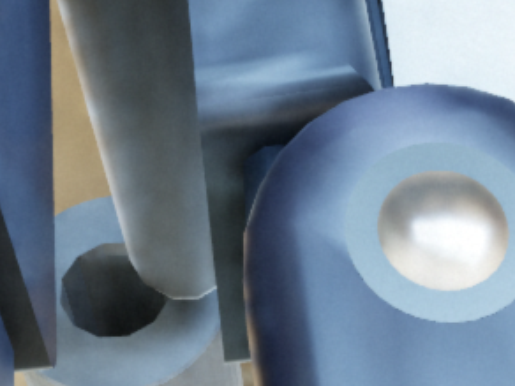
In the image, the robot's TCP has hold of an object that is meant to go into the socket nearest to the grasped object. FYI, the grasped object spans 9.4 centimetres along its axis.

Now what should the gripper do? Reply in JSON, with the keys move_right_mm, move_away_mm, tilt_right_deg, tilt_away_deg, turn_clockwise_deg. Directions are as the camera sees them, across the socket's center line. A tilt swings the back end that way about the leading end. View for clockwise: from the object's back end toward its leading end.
{"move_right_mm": -8.0, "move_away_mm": 3.1, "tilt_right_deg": 1, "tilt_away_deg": 11, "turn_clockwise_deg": 0}

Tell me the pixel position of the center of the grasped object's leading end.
(185, 259)

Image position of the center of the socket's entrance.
(114, 288)

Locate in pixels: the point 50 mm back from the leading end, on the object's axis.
(142, 22)

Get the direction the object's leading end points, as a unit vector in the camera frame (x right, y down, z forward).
[0.05, 0.49, 0.87]

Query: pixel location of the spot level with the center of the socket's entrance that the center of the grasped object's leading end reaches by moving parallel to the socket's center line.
(192, 296)
